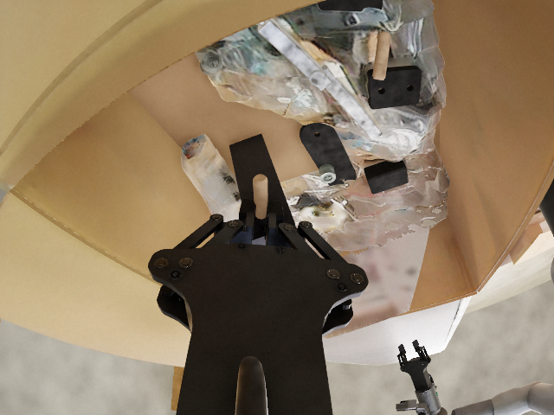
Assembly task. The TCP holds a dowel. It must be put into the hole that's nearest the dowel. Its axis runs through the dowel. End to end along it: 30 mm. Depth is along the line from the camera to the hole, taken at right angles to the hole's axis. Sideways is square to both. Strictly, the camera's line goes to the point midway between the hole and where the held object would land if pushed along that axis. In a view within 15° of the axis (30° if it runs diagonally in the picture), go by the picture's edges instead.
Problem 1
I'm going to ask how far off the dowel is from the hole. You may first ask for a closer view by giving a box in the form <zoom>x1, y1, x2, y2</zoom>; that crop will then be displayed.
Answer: <zoom>200, 180, 300, 280</zoom>
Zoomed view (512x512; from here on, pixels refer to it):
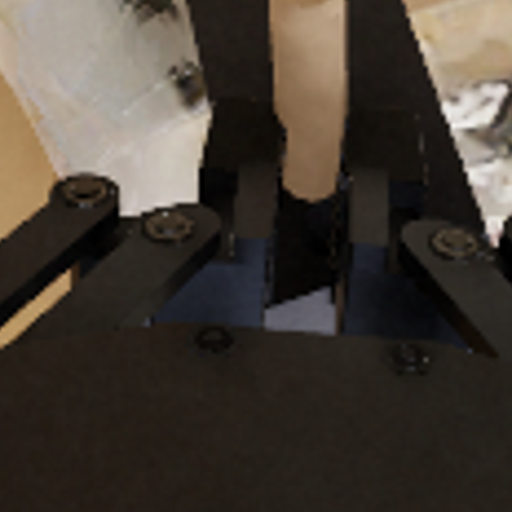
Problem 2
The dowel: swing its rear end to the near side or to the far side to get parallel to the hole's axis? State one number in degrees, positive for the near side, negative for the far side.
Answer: 1
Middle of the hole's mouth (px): [332, 225]
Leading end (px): [312, 182]
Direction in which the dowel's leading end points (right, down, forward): [-0.02, 0.69, 0.72]
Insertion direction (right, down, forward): [0.23, 0.58, 0.78]
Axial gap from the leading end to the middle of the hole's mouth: 9 mm
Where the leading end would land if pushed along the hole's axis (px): [332, 222]
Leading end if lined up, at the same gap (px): [312, 185]
